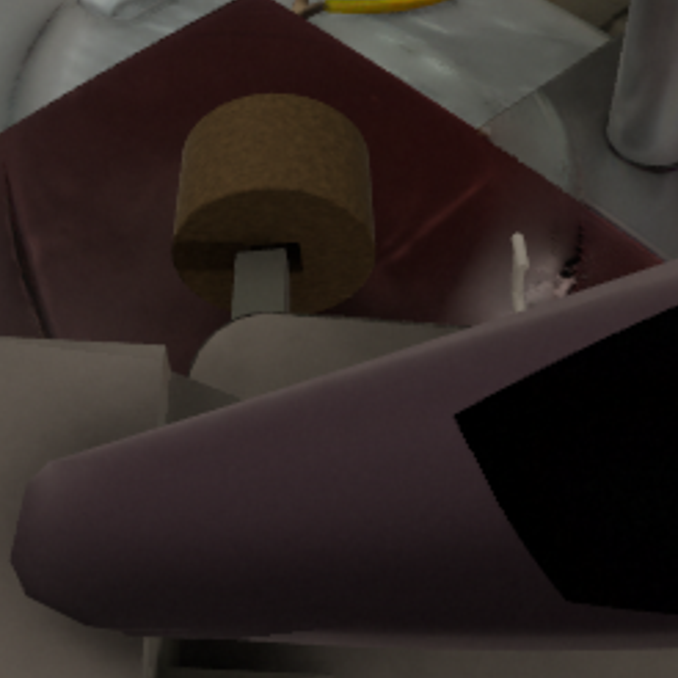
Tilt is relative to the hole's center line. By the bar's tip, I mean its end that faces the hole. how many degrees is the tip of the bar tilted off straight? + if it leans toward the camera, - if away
-14°

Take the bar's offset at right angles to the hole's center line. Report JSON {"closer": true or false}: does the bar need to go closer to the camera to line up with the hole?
{"closer": false}

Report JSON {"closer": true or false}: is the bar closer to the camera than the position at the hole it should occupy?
{"closer": true}

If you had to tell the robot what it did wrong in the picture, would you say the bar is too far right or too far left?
I'd say it's too far left.

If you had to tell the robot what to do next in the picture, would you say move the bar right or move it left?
I'd say move it right.

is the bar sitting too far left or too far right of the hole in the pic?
too far left
